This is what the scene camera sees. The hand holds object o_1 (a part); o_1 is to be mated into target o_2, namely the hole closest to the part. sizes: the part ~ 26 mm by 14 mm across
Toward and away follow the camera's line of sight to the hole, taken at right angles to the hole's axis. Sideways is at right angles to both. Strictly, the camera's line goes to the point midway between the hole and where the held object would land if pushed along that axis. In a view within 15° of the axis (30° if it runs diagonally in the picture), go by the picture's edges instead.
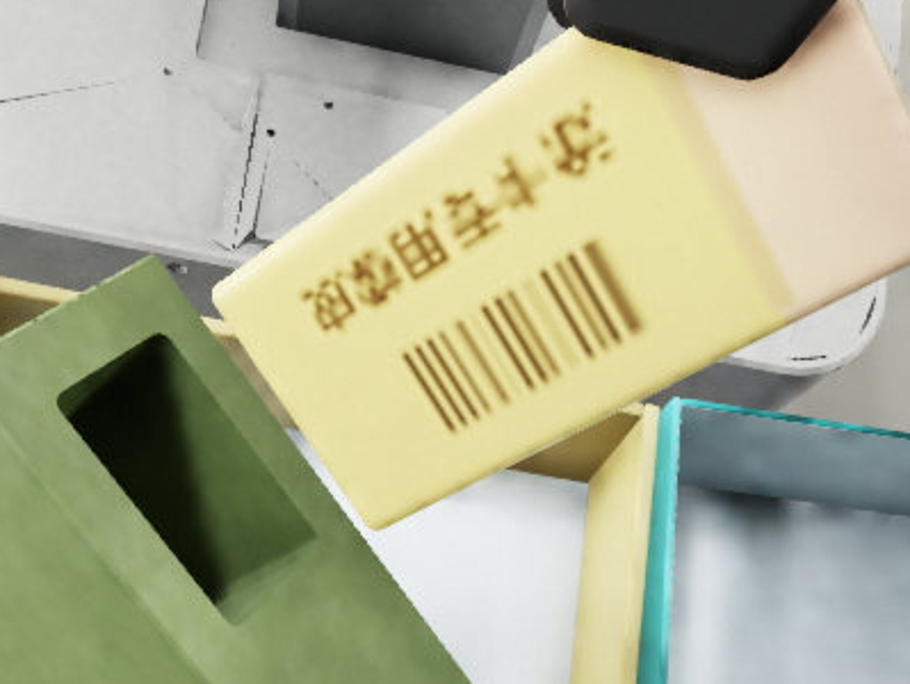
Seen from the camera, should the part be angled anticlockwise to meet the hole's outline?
No
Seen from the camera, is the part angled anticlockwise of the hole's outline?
Yes
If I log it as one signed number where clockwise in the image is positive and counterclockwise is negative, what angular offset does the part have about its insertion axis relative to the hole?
-2°
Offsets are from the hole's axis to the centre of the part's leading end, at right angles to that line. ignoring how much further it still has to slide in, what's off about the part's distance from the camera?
it's too far
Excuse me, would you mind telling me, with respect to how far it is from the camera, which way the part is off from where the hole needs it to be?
Too far from the camera
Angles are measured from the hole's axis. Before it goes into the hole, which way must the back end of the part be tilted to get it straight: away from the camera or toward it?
The back end must be tilted 15° toward the camera.
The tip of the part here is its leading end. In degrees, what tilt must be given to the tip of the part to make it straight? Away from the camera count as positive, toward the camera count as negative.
+15°
